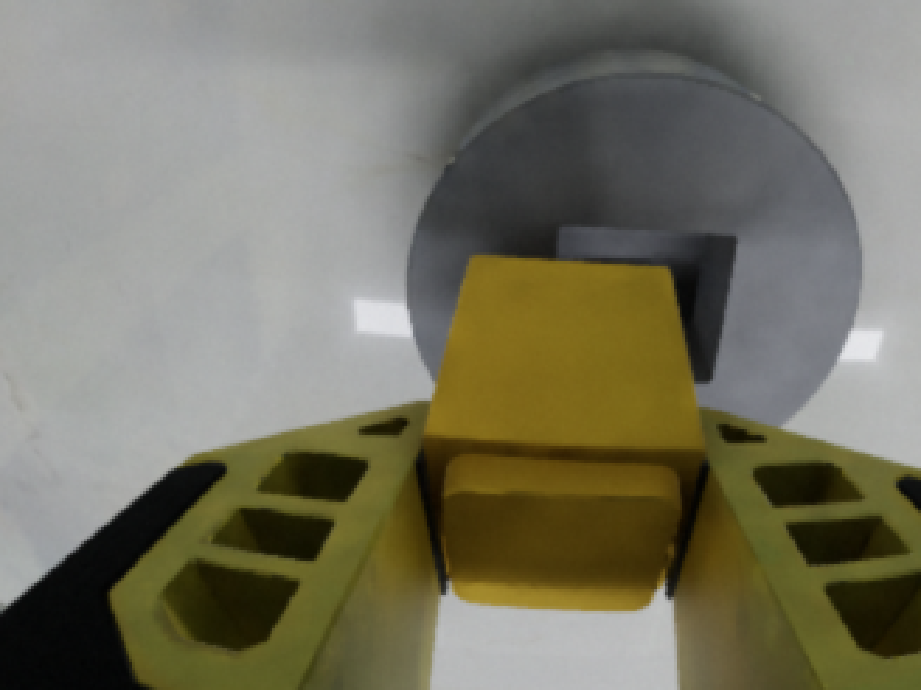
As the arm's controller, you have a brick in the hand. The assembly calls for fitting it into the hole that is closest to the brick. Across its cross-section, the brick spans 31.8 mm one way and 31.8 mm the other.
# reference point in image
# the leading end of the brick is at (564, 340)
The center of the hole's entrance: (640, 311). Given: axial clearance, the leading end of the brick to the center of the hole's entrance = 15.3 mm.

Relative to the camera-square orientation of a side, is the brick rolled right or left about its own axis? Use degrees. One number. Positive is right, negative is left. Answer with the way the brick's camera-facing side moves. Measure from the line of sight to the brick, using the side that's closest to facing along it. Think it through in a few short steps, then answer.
Across its leading end, its midline runs from (470, 333) to (657, 345)
Square to the camera, that would run from (470, 336) to (658, 342)
So it's rolled about 2° right
Final answer: 2
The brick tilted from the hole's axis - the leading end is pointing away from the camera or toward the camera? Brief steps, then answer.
Leading end at (564, 340)
30 mm back along its center line: (559, 477)
If it were straight, that would be at (561, 459)
The difference has a component of 19.5 px away from the camera
At about 5.48 px/mm, that's 19.5 / 5.48 = 3.6 mm
Its tail end leans asin(3.6 / 30) = 7° that way, so its leading end points toward the camera
Final answer: toward
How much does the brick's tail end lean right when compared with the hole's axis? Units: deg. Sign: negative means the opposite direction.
-1
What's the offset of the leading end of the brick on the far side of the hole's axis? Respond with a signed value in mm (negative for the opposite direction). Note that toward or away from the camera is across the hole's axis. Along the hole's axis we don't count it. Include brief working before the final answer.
Leading end at (564, 340), hole at (640, 311)
Gap along the axis ≈ 15.3 mm
Pushed straight in, it lands at (565, 297)
Its miss has a component of 19.7 px toward the camera
Scale that way ≈ 4.6 px/mm
Offset = 19.7 / 4.6 = 4.3 mm
Final answer: -4.3
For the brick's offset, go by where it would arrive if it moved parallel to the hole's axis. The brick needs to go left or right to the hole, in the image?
Right
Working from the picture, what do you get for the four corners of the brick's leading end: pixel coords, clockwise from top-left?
(469, 253), (671, 266), (644, 411), (472, 400)
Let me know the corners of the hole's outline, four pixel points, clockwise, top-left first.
(558, 225), (738, 235), (711, 383), (550, 378)
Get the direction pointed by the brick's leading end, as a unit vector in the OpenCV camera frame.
[0.02, -0.48, 0.88]
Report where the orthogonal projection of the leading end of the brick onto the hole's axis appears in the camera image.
(648, 354)
